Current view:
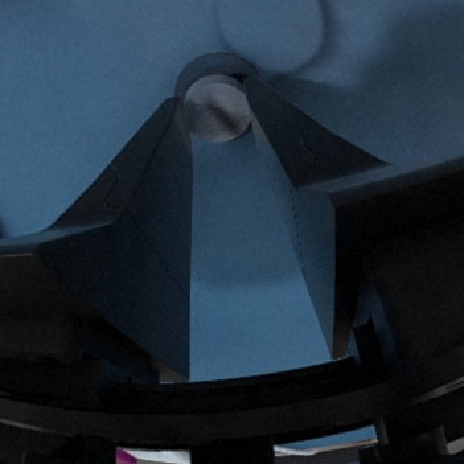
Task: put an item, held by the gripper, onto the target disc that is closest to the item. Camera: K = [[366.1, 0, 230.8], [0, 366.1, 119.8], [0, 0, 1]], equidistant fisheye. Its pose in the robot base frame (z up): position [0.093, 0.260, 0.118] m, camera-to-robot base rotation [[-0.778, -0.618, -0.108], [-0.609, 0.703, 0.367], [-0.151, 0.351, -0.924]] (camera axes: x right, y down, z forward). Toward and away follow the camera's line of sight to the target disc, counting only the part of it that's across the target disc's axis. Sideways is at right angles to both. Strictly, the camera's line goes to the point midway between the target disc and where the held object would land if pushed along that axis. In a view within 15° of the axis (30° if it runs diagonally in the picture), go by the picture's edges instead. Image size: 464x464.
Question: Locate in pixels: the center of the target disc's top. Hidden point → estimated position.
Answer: (219, 98)
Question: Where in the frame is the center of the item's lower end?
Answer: (217, 104)
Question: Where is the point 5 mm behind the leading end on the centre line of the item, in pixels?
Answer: (217, 112)
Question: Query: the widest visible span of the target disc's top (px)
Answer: 93
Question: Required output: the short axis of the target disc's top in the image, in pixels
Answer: 86
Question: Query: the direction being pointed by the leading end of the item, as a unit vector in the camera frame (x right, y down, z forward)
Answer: [-0.06, -0.52, 0.85]
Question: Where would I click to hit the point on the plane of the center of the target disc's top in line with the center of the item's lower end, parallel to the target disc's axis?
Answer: (220, 98)
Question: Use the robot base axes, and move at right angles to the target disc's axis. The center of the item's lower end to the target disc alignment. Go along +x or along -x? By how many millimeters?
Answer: 0.3 mm +x
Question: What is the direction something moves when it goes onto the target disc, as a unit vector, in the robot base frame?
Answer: [0.00, 0.00, -1.00]
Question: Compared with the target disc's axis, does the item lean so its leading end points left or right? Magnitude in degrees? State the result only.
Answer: 16 degrees left
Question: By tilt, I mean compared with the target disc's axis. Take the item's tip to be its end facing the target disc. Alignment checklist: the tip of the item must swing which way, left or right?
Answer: right
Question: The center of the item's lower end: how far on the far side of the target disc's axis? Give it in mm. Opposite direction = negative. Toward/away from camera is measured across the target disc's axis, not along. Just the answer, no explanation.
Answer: -0.2
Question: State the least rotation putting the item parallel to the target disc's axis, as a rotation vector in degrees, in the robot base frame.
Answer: [1, 16, 0]
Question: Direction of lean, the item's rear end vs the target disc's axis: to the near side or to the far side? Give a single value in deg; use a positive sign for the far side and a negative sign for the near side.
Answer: 3
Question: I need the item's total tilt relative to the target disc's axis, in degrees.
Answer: 16
